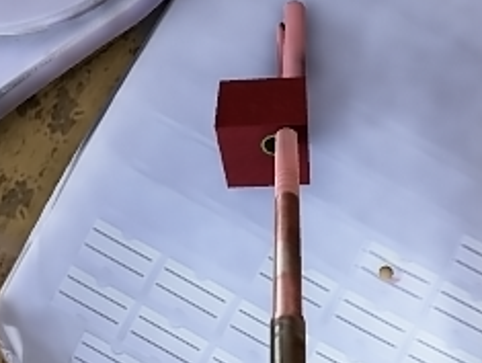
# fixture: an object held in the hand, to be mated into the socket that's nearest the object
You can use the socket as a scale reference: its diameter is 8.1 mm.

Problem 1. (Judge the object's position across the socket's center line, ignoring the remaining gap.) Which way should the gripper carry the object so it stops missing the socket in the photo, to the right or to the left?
It should carry it to the left.

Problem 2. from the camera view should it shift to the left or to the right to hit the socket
to the left

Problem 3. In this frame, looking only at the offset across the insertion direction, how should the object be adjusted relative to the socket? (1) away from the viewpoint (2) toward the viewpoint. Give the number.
1

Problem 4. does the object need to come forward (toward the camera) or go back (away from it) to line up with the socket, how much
back, 6.4 mm

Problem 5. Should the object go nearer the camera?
No

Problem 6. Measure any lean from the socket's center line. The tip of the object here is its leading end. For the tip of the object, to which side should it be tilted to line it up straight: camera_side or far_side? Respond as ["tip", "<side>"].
["tip", "camera_side"]
